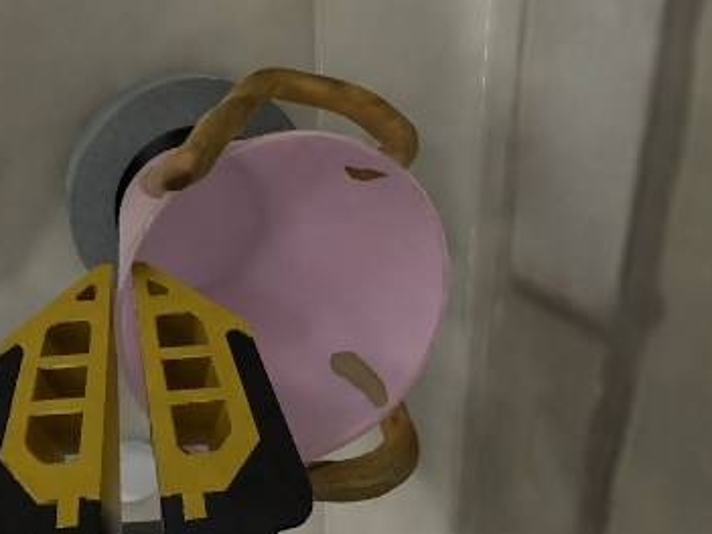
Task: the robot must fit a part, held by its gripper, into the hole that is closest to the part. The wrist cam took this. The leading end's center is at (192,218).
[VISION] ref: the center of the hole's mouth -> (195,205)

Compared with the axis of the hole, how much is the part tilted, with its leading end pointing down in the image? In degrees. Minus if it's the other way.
4.8
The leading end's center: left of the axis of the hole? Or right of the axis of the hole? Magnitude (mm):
Left, 3 mm
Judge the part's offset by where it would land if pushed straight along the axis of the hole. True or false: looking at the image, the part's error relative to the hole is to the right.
False
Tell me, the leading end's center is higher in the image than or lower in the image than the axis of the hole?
Lower
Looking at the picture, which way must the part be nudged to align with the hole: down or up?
Up
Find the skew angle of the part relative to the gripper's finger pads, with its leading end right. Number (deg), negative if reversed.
-9.3
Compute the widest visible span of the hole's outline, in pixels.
163 px
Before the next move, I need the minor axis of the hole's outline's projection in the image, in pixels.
148 px
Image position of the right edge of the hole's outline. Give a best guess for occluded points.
(272,201)
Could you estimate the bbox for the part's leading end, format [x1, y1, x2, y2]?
[119, 145, 262, 289]
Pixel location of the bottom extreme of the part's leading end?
(191,289)
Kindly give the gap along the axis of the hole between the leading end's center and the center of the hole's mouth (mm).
6 mm
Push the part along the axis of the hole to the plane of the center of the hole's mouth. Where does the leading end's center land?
(188,214)
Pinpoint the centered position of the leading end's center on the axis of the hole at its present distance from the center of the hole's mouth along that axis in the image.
(198,209)
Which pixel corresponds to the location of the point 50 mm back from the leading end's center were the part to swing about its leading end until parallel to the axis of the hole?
(232,267)
